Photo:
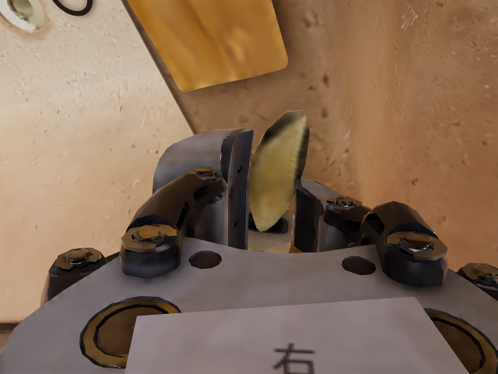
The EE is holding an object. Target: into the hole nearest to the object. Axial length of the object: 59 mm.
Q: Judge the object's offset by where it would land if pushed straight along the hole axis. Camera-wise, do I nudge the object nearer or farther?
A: farther
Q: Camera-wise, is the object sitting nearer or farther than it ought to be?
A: nearer
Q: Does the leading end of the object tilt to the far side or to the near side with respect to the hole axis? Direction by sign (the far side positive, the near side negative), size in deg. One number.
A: -5
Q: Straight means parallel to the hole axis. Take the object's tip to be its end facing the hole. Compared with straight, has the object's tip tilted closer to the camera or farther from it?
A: Closer to the camera.
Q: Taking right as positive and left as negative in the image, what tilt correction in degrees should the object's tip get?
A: 5°
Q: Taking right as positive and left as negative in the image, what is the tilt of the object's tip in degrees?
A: -5°
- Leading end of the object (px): (261, 230)
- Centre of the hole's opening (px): (263, 222)
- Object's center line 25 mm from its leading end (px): (273, 187)
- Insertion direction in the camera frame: [-0.06, 0.66, 0.75]
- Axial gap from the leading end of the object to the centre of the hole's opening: 1.6 mm
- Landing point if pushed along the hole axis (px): (260, 232)
